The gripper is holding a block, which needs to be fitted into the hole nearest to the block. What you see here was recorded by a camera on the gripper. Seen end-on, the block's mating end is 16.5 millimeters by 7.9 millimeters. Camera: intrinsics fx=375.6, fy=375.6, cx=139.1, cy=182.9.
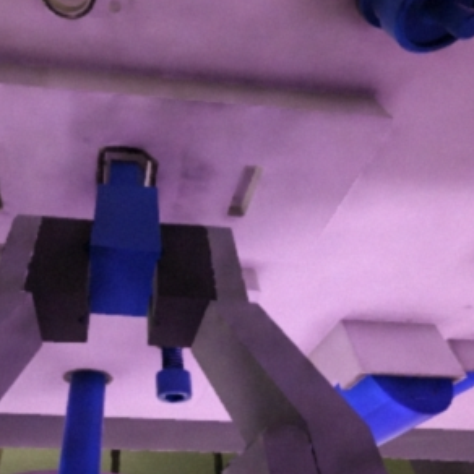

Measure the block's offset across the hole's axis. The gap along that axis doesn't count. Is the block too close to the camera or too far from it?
Too close
